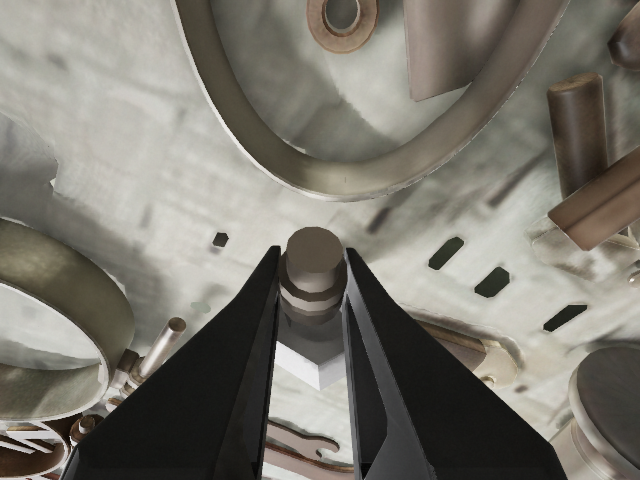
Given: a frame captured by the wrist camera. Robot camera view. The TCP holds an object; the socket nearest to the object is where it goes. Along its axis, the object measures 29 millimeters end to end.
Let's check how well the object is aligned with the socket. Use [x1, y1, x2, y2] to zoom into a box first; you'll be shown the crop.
[220, 210, 380, 370]
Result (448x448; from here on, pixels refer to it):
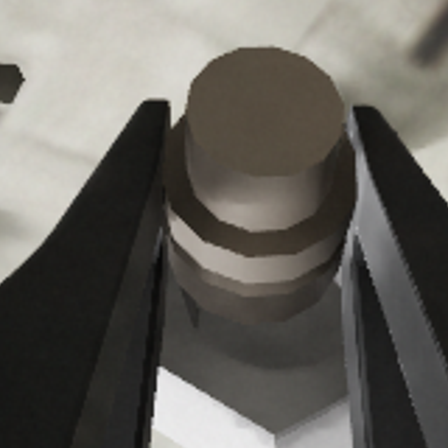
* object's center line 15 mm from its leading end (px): (260, 179)
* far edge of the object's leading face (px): (250, 164)
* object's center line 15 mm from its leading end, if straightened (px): (248, 168)
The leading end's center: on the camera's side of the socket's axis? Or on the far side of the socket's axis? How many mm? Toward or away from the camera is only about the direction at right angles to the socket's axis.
2.9 mm to the far side
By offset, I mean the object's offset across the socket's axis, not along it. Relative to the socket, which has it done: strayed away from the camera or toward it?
away
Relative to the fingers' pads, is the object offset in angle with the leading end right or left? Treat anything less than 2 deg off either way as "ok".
ok
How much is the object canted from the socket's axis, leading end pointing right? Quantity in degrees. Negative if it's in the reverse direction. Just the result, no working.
-4.9
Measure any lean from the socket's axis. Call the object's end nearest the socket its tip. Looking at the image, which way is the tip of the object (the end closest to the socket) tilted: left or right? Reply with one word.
left
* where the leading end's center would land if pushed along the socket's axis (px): (255, 258)
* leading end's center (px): (254, 240)
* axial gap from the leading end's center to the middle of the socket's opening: 4.0 mm
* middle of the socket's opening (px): (279, 276)
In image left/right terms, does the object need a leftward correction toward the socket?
No
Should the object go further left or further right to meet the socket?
right
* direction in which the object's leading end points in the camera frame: [-0.07, 0.59, 0.81]
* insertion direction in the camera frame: [0.02, 0.66, 0.75]
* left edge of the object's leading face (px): (164, 243)
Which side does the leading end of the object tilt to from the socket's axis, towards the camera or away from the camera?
away
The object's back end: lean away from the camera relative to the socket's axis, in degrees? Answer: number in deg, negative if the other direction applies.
-5.9
